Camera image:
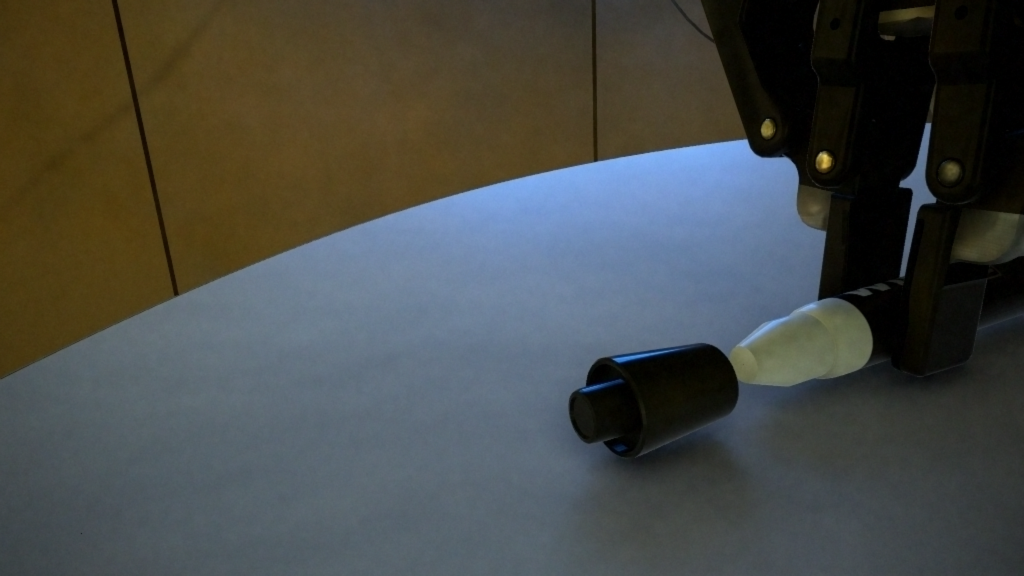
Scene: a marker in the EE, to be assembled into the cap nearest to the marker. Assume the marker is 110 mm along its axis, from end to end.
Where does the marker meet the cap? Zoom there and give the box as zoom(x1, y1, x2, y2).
zoom(650, 240, 930, 520)
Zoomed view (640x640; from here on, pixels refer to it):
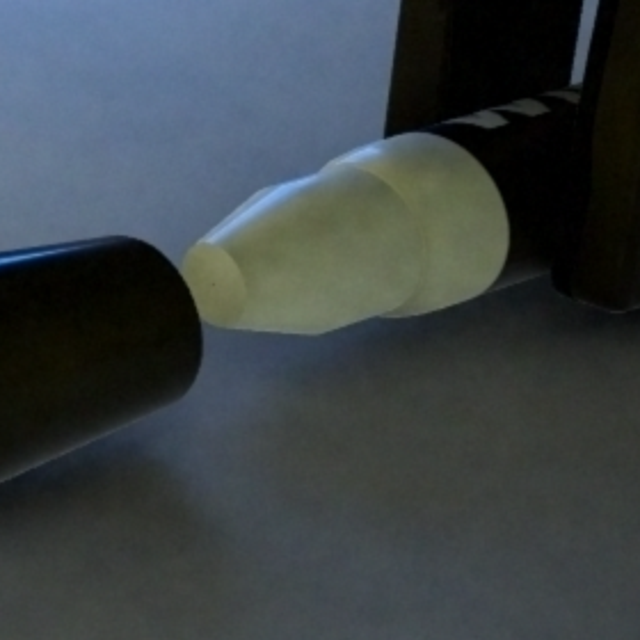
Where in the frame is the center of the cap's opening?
x=137, y=320
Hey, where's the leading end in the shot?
x=213, y=285
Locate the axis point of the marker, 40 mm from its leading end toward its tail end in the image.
x=508, y=193
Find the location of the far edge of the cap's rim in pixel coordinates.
x=87, y=334
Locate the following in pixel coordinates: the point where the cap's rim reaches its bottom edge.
x=165, y=403
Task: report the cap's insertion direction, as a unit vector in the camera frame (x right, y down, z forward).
[-0.89, 0.16, -0.42]
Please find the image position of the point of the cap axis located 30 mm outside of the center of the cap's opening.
x=378, y=251
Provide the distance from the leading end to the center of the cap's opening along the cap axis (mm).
11.2 mm
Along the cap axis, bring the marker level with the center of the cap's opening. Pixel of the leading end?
x=118, y=311
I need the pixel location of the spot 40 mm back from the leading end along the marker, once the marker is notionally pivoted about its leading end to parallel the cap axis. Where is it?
x=504, y=202
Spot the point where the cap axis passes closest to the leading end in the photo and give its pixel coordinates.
x=232, y=293
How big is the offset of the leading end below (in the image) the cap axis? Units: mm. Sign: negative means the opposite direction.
-1.2
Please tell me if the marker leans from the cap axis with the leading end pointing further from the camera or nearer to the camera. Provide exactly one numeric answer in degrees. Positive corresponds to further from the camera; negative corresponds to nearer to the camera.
1.2
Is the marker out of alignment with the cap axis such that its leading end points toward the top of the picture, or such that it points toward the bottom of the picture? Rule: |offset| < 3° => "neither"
neither
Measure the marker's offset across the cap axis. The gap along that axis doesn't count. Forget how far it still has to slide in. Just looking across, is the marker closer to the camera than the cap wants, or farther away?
farther away
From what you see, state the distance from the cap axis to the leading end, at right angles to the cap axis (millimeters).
2.3 mm
